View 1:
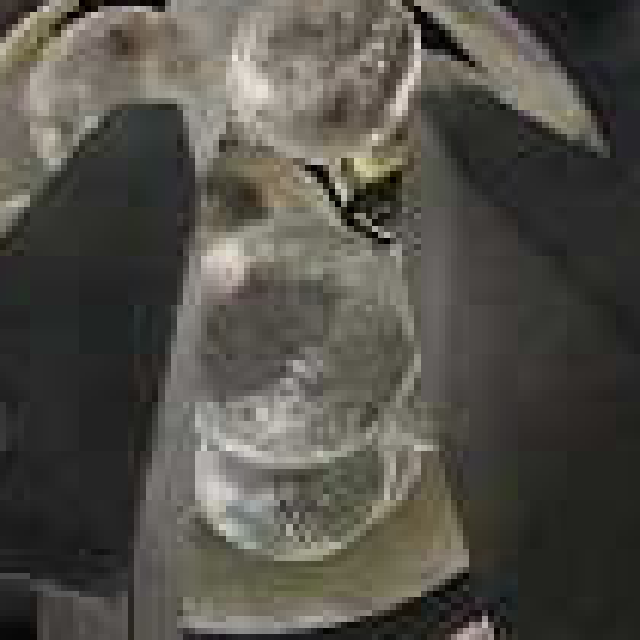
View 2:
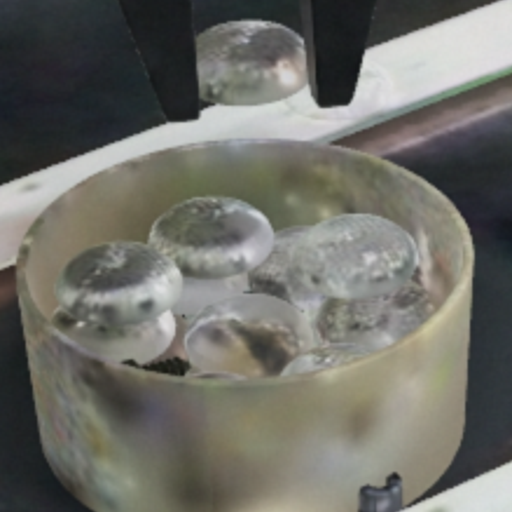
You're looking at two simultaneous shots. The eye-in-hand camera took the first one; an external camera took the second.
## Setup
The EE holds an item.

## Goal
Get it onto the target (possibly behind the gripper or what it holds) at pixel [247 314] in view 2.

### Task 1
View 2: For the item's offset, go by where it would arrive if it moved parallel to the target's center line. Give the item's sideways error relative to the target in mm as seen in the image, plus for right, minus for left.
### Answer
+1.3 mm

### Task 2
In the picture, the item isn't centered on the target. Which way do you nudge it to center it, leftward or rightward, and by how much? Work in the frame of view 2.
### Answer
Leftward, 1.3 mm

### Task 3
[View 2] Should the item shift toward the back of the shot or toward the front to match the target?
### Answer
Toward the back
